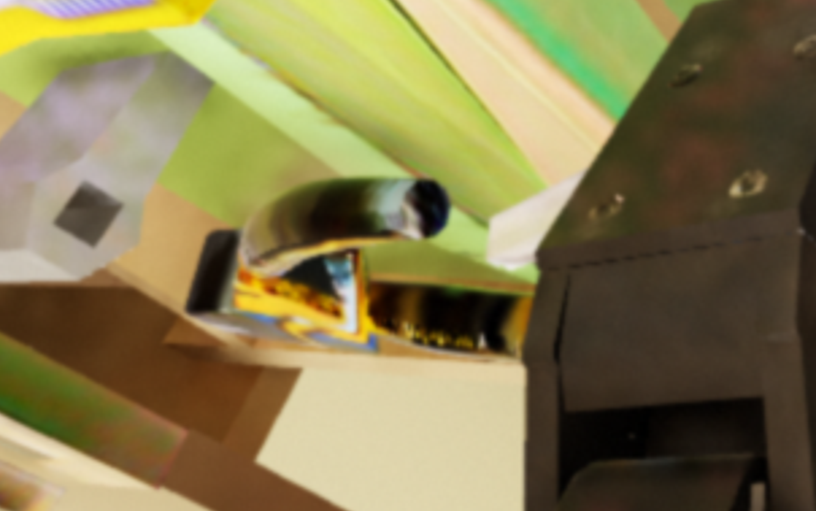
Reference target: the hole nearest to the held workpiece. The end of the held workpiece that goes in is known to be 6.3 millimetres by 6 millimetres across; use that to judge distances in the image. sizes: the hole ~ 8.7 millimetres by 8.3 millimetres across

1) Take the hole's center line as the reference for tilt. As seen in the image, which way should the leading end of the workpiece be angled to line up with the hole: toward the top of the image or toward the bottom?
top

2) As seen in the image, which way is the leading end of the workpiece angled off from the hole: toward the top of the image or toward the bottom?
bottom

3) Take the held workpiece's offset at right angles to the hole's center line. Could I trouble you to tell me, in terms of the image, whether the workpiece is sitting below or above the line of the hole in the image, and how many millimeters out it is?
Below, 7.3 mm

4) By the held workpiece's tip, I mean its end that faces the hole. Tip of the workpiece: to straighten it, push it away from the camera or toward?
Away
